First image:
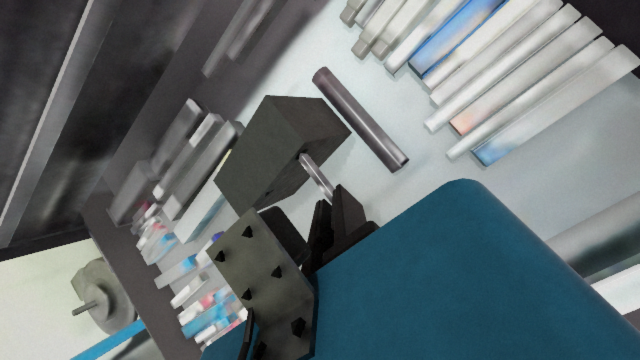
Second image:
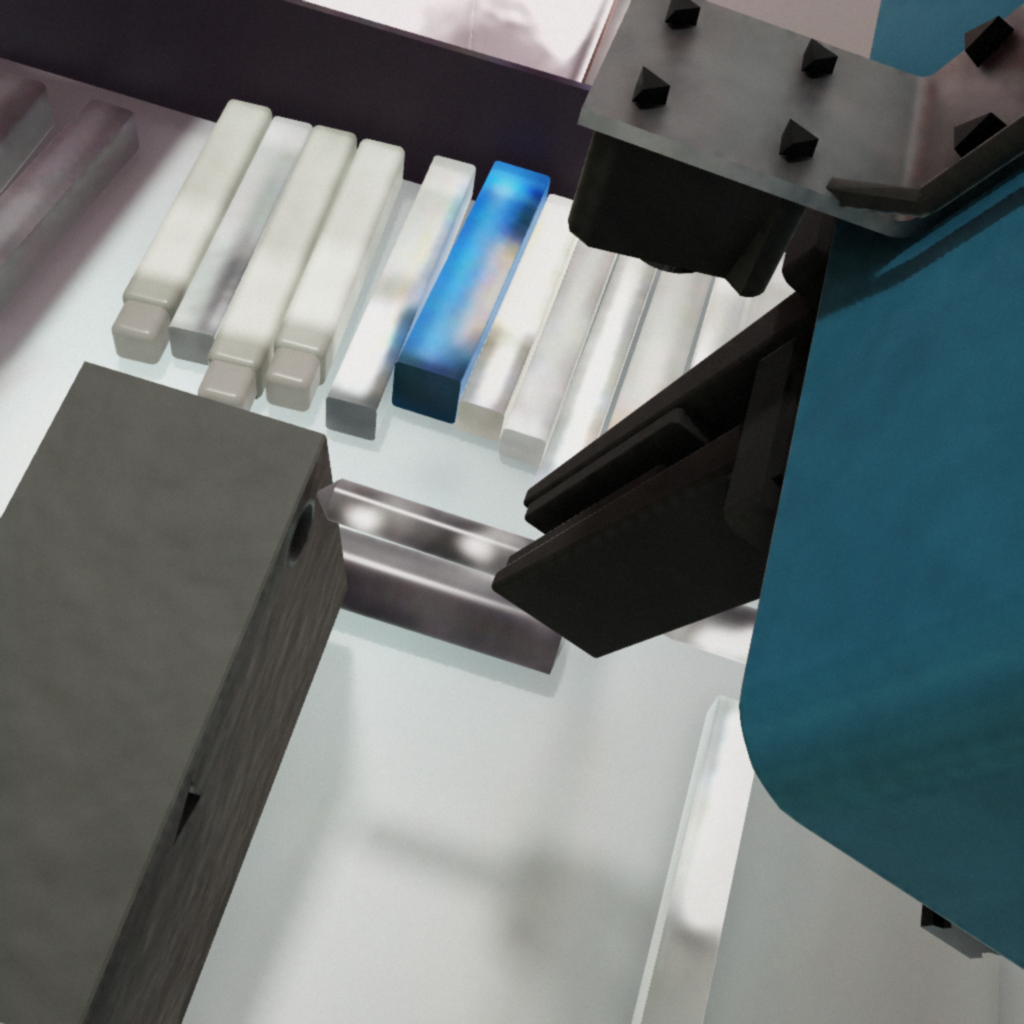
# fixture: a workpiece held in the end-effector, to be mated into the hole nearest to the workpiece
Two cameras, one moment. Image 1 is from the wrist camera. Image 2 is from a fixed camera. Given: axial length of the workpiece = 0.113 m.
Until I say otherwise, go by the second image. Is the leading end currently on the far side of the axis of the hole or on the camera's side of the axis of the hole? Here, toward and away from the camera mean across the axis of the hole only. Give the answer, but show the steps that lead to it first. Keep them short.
The second image: leading end at [317, 493], hole at [301, 533]
The first image: leading end at [300, 153], hole at [301, 154]
Let g be the gap along the axis, d the offset away from the second image's camera, and s the offset downward in the second image
s ≈ -7.8 mm
In the second image it looks 0.6 mm out along the axis: 0.98 g + 0.21 d = 0.6
In the first image it looks -0.1 mm across the axis (right is positive): 0.81 d - 0.59 s = -0.1
Solving: g = 1.9 mm, d = -5.8 mm
=> camera's side

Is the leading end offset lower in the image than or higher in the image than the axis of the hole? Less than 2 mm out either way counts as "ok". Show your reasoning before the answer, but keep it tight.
Leading end at [317, 493], hole at [301, 533]
Gap along the axis ≈ 1.9 mm
Pushed straight in, it lands at [307, 490]
Its miss has a component of 43.1 px up in the image
Scale that way ≈ 5.51 px/mm
Offset = 43.1 / 5.51 = 7.8 mm
=> higher

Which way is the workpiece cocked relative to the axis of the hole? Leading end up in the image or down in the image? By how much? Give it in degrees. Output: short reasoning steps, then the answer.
Leading end at [317, 493]
50 mm back along its center line: [583, 580]
If it were straight, that would be at [584, 575]
The difference has a component of 5.8 px down in the image
At about 5.65 px/mm, that's 5.8 / 5.65 = 1.0 mm
Its back end leans asin(1.0 / 50) = 1° that way, so its leading end points up in the image
=> up, 1°

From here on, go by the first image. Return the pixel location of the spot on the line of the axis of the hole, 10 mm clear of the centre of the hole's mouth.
[309, 164]

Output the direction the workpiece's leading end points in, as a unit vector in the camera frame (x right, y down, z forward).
[-0.60, -0.78, 0.16]

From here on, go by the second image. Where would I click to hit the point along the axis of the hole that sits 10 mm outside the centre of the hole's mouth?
[352, 549]

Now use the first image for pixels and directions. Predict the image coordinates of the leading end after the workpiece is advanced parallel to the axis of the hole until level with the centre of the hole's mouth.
[298, 151]

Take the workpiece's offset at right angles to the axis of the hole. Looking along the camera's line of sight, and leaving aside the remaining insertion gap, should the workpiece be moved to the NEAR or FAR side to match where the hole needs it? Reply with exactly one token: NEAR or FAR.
FAR
